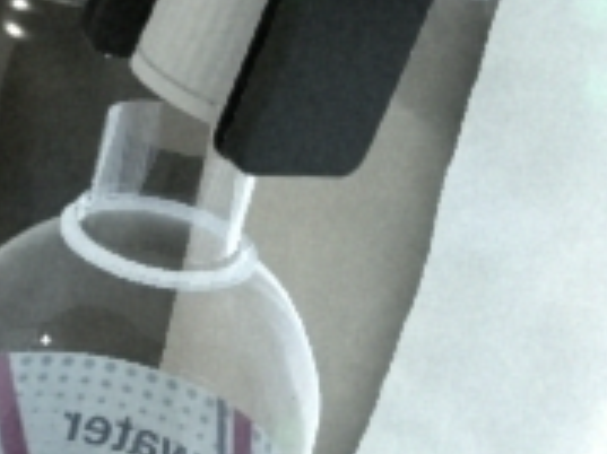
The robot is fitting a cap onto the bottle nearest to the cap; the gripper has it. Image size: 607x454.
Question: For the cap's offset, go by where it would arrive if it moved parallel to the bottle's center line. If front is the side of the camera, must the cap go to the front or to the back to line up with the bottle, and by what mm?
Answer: To the back, 3.3 mm.
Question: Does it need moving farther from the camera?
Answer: Yes.
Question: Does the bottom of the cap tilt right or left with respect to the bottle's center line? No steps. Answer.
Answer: left
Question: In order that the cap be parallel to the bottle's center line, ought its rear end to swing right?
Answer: no
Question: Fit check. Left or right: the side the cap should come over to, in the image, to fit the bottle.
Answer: Left
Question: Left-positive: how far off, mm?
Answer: -4.3 mm
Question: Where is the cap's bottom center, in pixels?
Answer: (225, 99)
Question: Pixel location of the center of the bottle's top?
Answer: (186, 127)
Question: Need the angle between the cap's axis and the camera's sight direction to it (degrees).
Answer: 75.4
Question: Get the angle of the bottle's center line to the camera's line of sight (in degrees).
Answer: 72.5
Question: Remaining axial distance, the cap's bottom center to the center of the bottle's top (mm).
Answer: 6.0 mm
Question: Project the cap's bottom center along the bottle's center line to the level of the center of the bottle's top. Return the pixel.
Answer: (215, 141)
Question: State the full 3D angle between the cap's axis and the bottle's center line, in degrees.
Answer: 11.1
